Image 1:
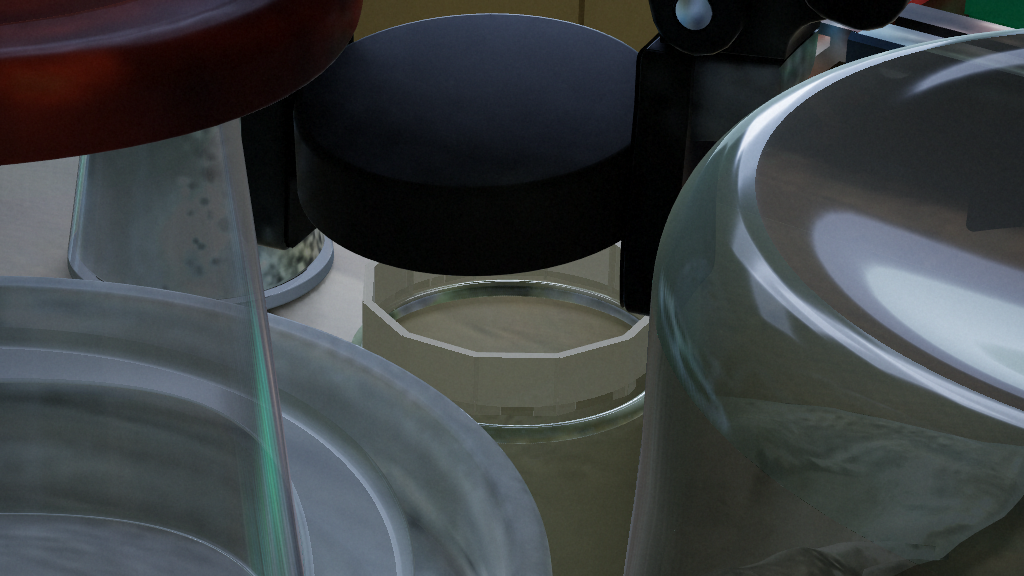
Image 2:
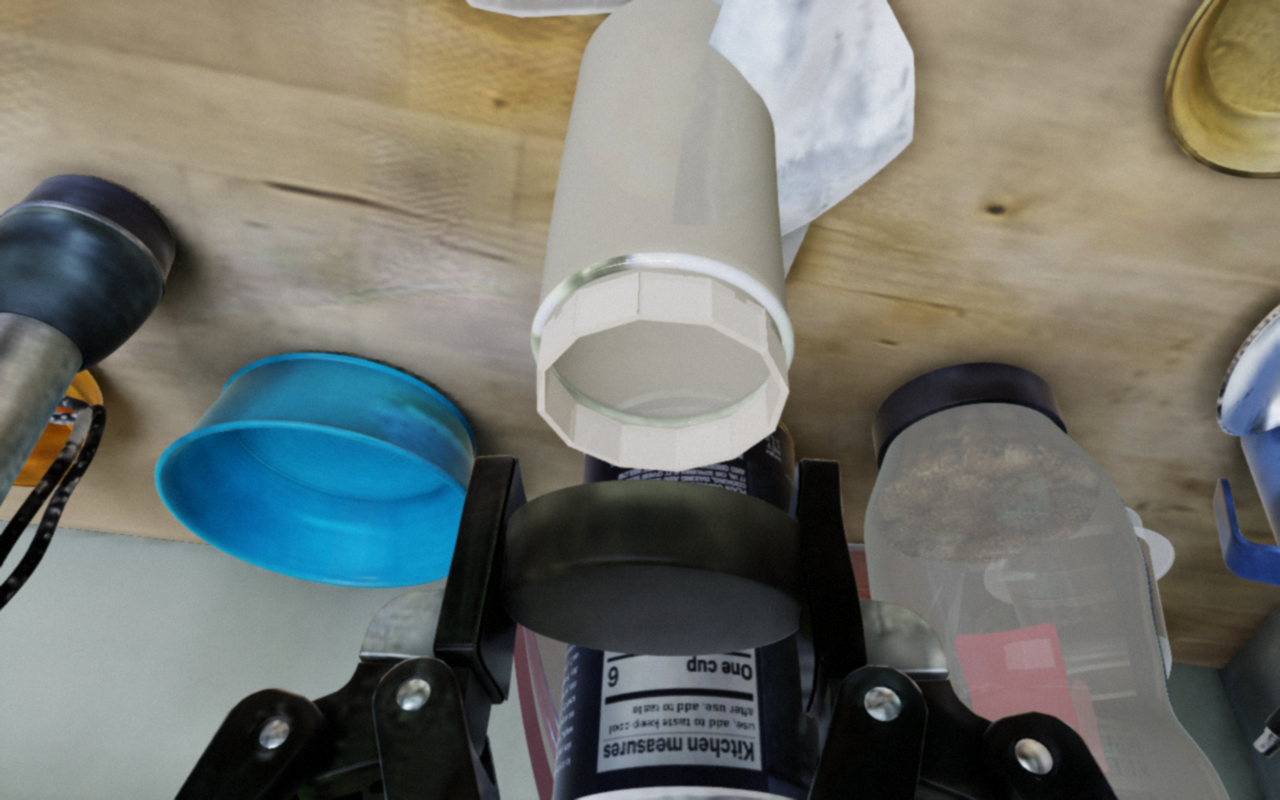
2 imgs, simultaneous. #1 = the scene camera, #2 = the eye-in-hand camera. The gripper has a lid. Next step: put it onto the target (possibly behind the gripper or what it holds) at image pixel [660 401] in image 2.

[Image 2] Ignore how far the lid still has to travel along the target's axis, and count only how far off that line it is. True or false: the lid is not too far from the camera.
False
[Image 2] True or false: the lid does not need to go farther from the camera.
True
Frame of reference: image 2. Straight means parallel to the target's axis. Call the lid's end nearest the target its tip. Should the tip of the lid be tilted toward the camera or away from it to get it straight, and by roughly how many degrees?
Away from the camera, 7°
